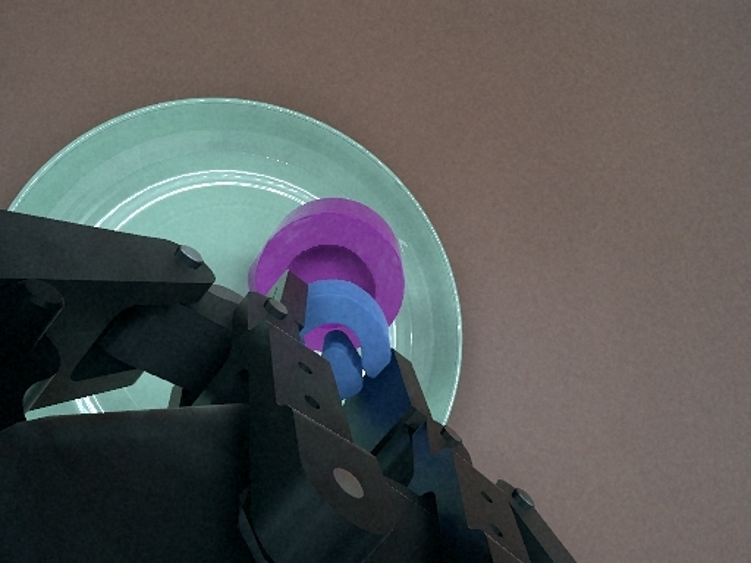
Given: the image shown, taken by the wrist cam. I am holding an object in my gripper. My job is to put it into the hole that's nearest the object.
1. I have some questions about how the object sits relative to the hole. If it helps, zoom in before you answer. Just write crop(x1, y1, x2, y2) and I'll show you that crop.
crop(250, 150, 480, 380)
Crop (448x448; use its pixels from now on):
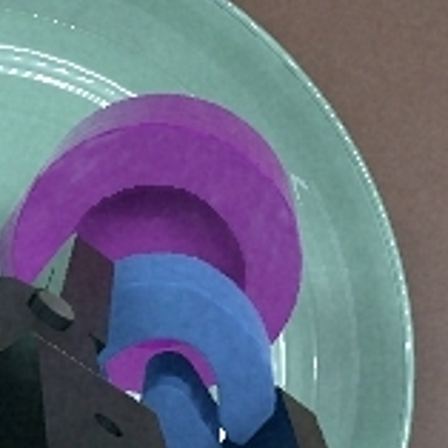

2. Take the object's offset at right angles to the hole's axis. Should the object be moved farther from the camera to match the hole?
Yes

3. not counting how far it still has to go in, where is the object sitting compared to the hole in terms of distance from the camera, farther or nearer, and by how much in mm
nearer, 5.1 mm
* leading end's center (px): [162, 350]
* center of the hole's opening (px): [157, 266]
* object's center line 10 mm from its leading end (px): [158, 381]
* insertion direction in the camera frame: [-0.01, -0.34, 0.94]
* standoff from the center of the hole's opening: 0.0470 m
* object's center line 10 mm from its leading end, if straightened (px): [158, 381]
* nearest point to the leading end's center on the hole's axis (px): [137, 378]
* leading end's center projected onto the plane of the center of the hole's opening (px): [177, 243]
